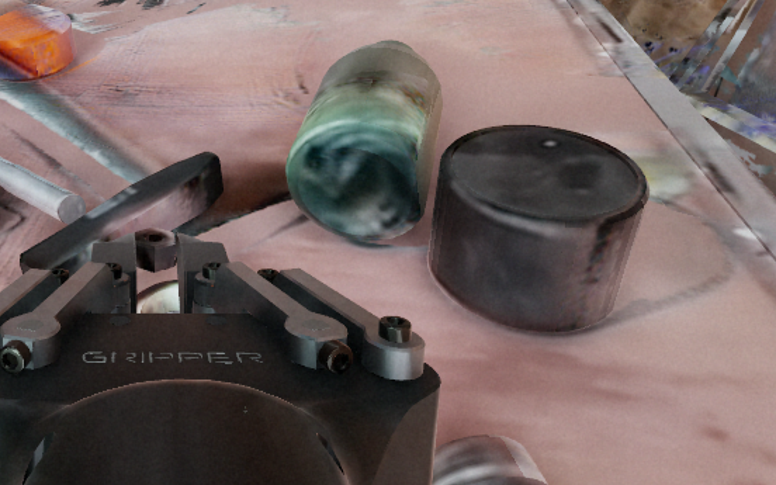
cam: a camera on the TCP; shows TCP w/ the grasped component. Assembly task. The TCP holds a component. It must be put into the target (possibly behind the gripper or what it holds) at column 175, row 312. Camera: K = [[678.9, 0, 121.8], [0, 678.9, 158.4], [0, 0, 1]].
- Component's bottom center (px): (153, 262)
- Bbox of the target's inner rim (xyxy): [141, 288, 209, 338]
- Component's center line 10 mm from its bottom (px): (154, 236)
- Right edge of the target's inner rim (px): (209, 308)
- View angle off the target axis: 45 degrees
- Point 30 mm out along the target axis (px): (166, 250)
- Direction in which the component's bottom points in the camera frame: [0.01, 0.93, 0.36]
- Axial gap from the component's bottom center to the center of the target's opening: 0.029 m
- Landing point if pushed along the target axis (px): (162, 321)
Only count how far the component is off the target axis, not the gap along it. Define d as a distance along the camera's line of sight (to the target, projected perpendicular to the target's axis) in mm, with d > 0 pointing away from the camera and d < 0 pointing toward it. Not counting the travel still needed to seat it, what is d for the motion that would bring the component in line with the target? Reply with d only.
4
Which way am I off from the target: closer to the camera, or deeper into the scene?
Closer to the camera.
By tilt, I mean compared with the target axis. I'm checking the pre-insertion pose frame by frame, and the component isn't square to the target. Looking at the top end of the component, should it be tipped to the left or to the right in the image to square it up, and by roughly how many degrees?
To the left, about 8°
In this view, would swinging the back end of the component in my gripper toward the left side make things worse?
No
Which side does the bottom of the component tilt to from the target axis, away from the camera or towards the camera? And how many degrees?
11 degrees towards
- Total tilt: 13 degrees
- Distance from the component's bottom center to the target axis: 0.006 m
